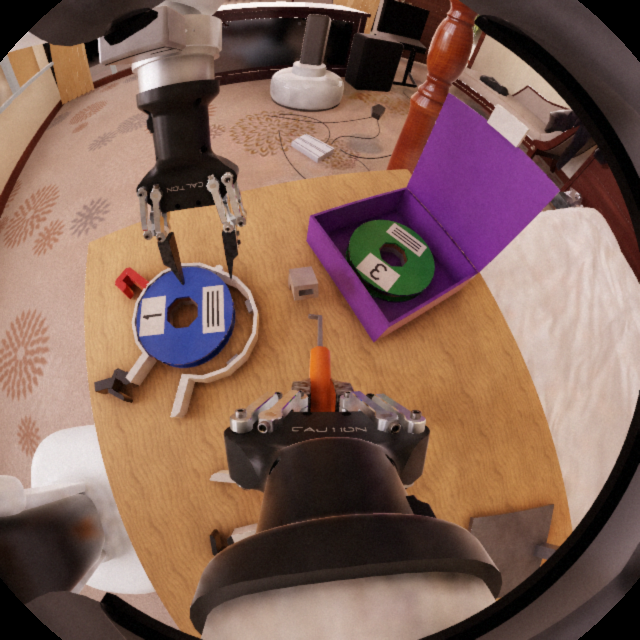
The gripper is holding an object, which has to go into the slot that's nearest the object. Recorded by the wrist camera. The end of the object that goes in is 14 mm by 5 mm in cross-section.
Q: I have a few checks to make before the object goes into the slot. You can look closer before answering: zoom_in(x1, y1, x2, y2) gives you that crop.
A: zoom_in(260, 270, 360, 370)
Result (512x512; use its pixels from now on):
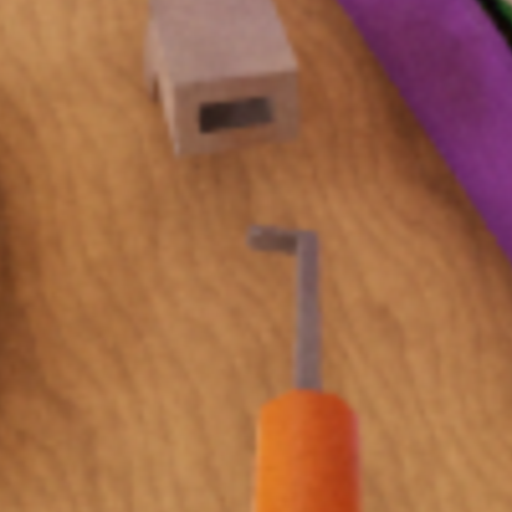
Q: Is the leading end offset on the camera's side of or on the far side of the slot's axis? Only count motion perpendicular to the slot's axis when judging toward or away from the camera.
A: Far side
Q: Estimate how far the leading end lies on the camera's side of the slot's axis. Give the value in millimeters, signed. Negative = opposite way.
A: -5.4
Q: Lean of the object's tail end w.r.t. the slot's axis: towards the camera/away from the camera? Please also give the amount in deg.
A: Towards, 4°
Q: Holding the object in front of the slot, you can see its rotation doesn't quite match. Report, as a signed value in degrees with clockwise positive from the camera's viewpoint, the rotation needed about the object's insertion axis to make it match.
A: -9 degrees
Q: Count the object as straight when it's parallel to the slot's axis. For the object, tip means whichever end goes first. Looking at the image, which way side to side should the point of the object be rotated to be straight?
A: Left
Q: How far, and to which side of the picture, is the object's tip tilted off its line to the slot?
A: 12° to the right
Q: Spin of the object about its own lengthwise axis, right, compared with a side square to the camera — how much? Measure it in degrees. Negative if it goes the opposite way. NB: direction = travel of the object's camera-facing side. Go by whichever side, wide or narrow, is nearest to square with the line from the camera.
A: 7
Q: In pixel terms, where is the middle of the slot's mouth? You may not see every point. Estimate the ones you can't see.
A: (236, 114)
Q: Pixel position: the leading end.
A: (282, 236)
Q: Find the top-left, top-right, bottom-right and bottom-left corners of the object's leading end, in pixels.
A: (249, 222), (319, 230), (315, 249), (245, 241)
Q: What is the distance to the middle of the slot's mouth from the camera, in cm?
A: 31.2 cm
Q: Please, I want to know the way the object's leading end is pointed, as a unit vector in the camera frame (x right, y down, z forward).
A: [0.00, -0.65, 0.76]
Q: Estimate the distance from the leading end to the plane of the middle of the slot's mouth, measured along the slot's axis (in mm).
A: 36.0 mm
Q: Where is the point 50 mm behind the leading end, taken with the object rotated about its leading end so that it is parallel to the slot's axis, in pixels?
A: (342, 418)
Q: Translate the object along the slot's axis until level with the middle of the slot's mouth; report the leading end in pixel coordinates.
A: (248, 131)
